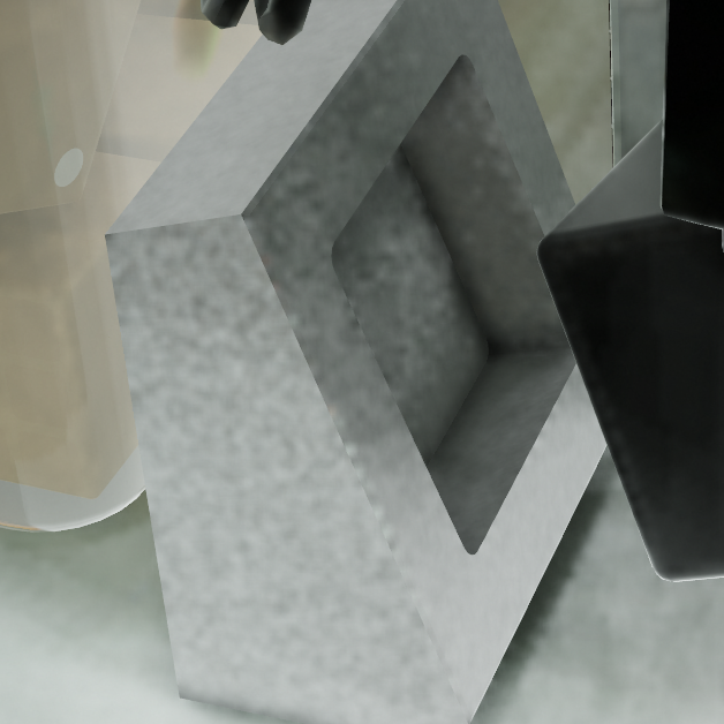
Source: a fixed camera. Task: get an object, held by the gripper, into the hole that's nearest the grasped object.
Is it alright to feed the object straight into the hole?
Not yet. Tilt the object's back end 2° toward the bottom of the picture and 3° to the far side, pivoting on its leading end. Twist it 10° counterclockwise, as seen from its back end. Shift the object 0.0115 m toward the top of the picture and 0.0091 m to the near side. Then guide it straight in.
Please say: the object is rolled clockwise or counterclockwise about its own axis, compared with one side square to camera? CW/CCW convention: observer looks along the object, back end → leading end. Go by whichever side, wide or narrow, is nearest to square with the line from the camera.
Counterclockwise
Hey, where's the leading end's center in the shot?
(661, 337)
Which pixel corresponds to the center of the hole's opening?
(468, 300)
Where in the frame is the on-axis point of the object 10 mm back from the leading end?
(708, 330)
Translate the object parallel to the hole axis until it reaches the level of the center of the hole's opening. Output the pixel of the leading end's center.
(496, 356)
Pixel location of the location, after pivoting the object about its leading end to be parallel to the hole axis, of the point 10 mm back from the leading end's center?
(710, 332)
